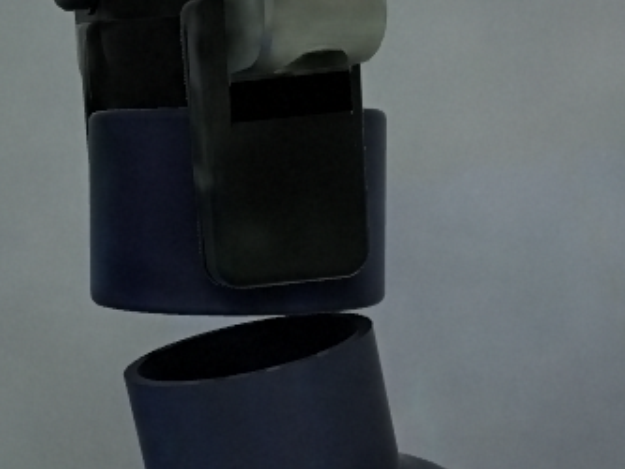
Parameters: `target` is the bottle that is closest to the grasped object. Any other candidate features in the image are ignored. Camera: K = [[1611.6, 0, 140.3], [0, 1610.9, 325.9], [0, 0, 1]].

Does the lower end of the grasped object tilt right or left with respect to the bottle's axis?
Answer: Left
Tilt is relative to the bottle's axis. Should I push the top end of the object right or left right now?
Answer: Left
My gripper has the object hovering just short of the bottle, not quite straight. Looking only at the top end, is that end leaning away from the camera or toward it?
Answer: Away from the camera.
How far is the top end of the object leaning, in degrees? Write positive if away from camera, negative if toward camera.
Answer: +4.6°
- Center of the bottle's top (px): [246, 347]
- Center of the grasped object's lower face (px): [236, 301]
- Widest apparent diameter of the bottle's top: 254 px
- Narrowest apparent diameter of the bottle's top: 52 px
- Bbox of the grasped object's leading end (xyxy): [91, 288, 384, 317]
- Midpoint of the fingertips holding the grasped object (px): [221, 280]
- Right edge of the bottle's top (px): [372, 320]
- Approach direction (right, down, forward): [0.22, 0.96, 0.18]
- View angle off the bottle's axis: 78.2 degrees
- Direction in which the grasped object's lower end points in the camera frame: [0.01, 0.99, 0.11]
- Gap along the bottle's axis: 6 mm
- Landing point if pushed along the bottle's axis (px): [245, 343]
